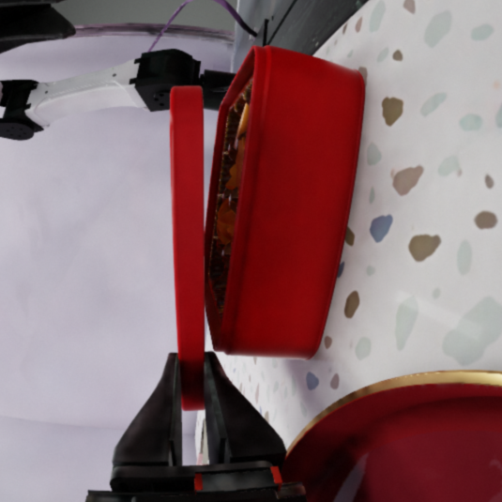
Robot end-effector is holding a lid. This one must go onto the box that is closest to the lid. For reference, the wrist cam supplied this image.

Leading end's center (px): (198, 235)
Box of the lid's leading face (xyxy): [193, 75, 205, 427]
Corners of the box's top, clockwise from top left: (258, 34), (215, 364), (199, 278), (219, 106)
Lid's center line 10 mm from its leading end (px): (184, 235)
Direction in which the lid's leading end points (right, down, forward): [1.00, -0.03, 0.05]
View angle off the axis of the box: 84°
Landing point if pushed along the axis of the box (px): (216, 237)
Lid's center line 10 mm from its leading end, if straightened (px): (184, 234)
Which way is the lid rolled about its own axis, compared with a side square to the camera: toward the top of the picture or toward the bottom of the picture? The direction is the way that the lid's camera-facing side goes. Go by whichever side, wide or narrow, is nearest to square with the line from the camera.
Down
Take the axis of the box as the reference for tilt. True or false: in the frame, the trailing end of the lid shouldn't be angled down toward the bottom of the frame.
True
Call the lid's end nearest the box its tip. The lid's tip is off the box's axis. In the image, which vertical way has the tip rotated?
Up
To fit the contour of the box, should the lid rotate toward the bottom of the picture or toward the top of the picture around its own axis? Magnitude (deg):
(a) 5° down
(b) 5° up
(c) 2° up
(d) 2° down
b
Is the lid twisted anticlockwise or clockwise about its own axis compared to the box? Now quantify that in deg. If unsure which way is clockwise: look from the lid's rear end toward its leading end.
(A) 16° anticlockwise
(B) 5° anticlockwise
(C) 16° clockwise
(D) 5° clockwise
D
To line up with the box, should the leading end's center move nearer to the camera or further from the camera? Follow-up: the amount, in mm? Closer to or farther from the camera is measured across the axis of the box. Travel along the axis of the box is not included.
Unclear from this view: somewhere between 4.0 mm nearer and 20.0 mm further. A closer look or another angle would help.
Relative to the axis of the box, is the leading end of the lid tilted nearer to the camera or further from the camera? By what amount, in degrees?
Nearer, 1°
